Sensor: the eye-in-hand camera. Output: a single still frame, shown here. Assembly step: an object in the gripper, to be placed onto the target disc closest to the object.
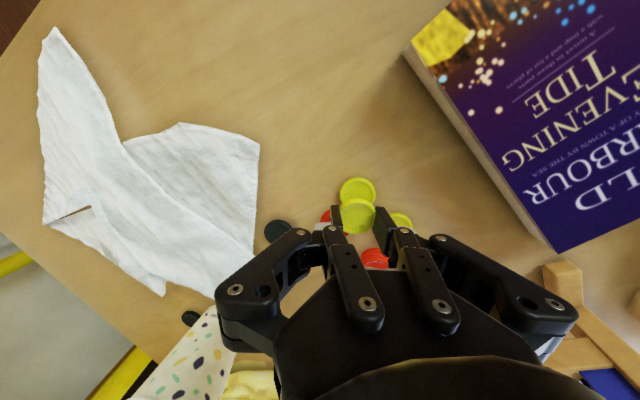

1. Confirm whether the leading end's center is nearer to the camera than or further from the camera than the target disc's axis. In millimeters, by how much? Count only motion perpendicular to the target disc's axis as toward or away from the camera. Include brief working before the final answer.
Leading end at (355, 214), target disc at (357, 196)
Gap along the axis ≈ 22.4 mm
Pushed straight on, it lands at (355, 202)
Its miss has a component of 6.8 px further from the camera
Scale that way ≈ 1.02 px/mm
Offset = 6.8 / 1.02 = 6.7 mm
Answer: Further, 6.7 mm

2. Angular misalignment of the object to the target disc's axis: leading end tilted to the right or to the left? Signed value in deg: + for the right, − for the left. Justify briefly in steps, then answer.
Leading end at (355, 214)
10 mm back along its center line: (357, 222)
If it were straight, that would be at (355, 221)
The difference has a component of 1.5 px to the right
At about 1.32 px/mm, that's 1.5 / 1.32 = 1.1 mm
Its rear end leans asin(1.1 / 10) = 6° that way, so its leading end points to the left
Answer: -6
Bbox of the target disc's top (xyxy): [339, 179, 375, 211]
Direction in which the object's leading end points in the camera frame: [0.02, -0.51, 0.86]
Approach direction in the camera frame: [0.15, -0.42, 0.90]
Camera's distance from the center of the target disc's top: 19.2 cm
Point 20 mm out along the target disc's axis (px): (357, 206)
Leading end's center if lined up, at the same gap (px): (357, 207)
